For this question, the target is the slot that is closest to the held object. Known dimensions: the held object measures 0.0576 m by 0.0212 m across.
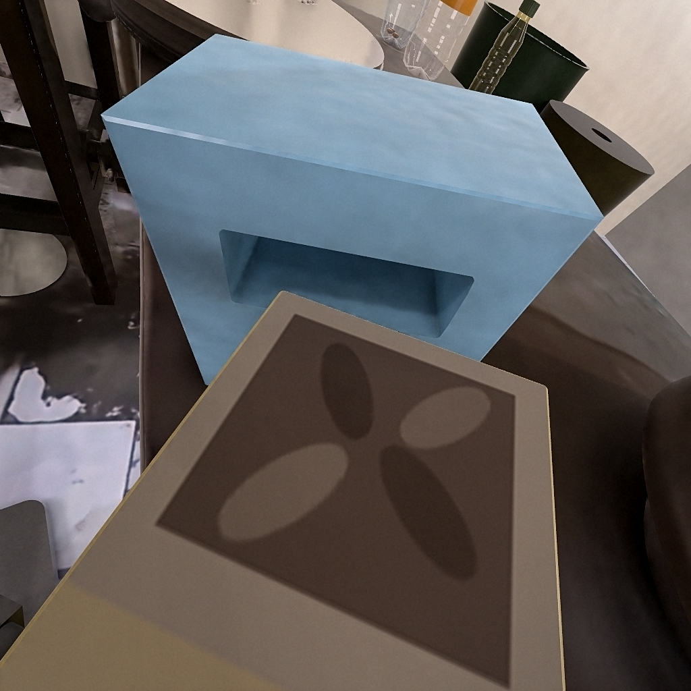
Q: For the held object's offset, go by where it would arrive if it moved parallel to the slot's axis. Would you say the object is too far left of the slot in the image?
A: No

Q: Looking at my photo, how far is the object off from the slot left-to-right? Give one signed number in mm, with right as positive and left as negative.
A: +14.1 mm

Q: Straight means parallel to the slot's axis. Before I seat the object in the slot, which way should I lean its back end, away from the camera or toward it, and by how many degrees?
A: Away from the camera, by 5 degrees.

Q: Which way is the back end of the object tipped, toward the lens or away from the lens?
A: Toward the lens

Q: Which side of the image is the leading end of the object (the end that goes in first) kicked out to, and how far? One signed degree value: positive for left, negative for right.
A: -14°

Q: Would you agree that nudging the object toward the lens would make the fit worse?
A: No

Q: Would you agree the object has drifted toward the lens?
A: No

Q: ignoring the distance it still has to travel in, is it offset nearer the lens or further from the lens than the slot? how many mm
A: further from the lens, 3.0 mm
